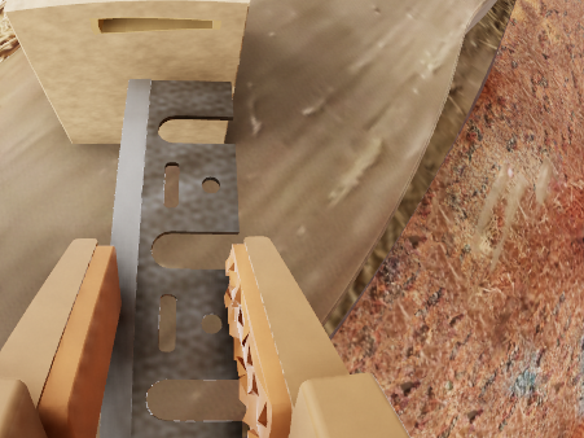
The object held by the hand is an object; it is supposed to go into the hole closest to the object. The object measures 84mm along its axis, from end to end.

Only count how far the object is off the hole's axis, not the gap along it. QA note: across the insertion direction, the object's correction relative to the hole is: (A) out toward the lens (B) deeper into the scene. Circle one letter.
A
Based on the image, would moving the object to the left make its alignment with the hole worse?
No
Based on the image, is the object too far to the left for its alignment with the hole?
No
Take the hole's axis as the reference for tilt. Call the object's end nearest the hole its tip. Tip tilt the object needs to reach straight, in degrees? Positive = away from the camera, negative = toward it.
-6.3°
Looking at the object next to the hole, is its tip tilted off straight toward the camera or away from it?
Its tip is tilted off away from the camera.
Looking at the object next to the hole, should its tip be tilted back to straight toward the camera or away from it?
Its tip should be tilted back toward the camera.
